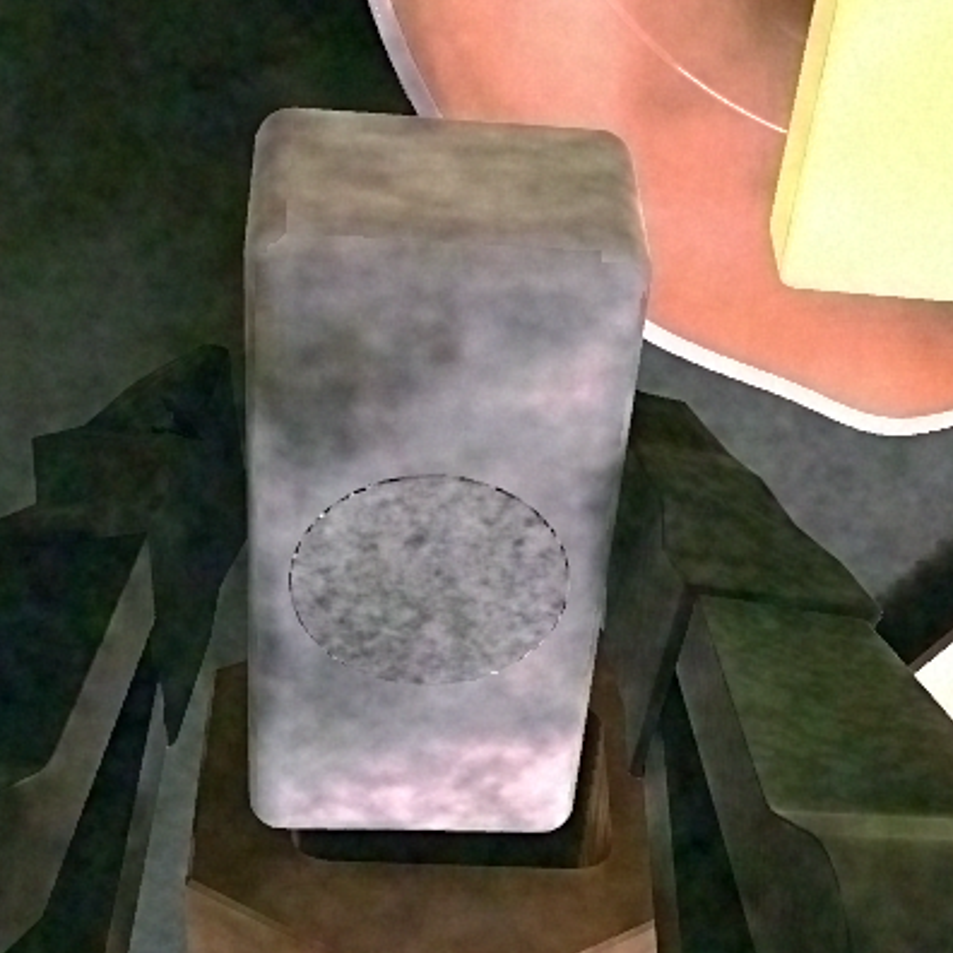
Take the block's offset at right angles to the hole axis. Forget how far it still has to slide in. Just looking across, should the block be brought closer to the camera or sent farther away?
farther away

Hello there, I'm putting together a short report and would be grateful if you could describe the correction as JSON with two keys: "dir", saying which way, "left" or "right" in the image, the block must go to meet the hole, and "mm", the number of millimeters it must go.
{"dir": "right", "mm": 4.3}
